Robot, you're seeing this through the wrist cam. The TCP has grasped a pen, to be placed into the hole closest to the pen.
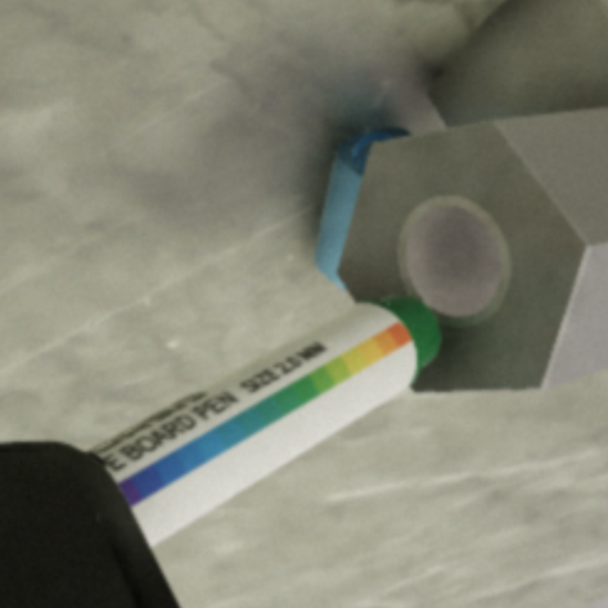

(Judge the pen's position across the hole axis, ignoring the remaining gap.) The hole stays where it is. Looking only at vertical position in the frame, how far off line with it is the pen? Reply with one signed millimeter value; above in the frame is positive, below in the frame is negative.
-6 mm
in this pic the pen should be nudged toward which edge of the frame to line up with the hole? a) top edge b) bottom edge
a
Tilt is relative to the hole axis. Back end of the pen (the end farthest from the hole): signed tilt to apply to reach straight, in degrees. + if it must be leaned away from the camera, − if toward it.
2°
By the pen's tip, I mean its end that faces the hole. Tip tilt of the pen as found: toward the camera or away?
As found, the tip is tilted 2° away from the camera.
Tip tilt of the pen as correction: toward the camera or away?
As correction, the tip should be tilted 2° toward the camera.
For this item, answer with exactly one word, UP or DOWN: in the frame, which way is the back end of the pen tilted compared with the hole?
DOWN
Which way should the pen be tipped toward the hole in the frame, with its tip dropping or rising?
dropping
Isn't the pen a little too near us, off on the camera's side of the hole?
No
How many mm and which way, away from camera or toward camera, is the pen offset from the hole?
7 mm away from the camera.
